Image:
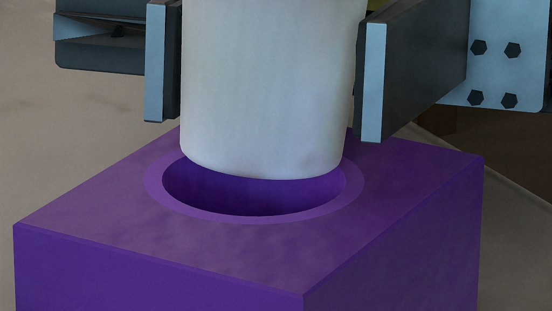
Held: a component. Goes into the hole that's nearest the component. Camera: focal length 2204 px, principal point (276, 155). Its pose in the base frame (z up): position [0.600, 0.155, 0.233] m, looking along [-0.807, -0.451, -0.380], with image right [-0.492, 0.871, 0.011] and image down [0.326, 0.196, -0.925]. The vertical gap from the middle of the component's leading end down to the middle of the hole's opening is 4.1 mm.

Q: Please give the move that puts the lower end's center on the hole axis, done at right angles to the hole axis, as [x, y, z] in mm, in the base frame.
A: [1.9, -0.4, 0.0]
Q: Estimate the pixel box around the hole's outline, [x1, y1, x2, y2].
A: [161, 144, 345, 216]
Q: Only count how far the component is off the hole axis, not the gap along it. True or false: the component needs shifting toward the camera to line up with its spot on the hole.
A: True
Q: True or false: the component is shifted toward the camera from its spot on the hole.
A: False
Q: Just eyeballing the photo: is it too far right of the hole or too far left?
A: It's too far right.
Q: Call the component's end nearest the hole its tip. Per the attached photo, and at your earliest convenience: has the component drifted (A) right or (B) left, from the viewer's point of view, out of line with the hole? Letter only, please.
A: A
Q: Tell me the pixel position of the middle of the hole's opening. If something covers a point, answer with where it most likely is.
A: (253, 179)
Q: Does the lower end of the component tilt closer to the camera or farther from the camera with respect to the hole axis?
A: closer
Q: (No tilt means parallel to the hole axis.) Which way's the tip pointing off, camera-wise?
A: Toward the camera.
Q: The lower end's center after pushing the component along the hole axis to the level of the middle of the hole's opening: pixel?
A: (259, 176)
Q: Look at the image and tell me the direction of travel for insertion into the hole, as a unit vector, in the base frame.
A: [0.00, 0.00, -1.00]
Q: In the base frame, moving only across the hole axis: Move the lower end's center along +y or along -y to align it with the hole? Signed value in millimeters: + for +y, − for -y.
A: -0.4
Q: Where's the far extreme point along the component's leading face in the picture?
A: (259, 137)
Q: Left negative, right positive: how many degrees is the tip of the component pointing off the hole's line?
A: -5°
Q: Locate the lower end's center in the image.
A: (259, 158)
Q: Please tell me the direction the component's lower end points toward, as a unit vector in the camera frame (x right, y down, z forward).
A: [-0.09, 0.96, 0.27]
